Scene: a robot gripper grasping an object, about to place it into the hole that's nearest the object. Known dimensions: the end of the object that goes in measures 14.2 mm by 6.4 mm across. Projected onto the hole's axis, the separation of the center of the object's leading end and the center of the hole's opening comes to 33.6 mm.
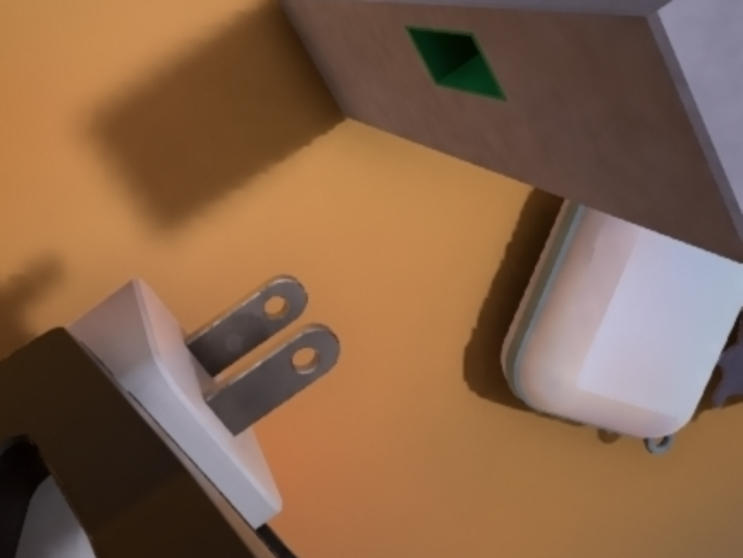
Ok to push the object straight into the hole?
Not yet. Swing the object's rear end 7.3° towards the camera, pivoting on its leading end. Roll it 4.7° counterclockwise, as seen from its rear end. Move the object 16 mm up in the image and 7 mm away from the camera. Then slide it straight in.
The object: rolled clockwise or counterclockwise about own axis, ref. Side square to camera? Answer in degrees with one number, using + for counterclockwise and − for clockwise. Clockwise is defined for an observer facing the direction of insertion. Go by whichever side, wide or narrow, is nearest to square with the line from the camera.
-33.1
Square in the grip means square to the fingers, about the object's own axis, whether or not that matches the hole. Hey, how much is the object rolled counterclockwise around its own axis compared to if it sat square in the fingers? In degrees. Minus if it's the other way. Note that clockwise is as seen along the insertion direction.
12.0
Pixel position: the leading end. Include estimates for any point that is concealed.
(318, 308)
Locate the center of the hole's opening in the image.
(452, 61)
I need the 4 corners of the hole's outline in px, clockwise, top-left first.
(408, 28), (471, 35), (502, 97), (436, 82)
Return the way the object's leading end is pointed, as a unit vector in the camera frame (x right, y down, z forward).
[0.81, -0.58, -0.06]
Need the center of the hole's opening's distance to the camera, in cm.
12.4 cm
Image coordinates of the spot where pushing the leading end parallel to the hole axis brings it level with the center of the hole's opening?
(544, 149)
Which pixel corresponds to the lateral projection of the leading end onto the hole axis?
(240, 207)
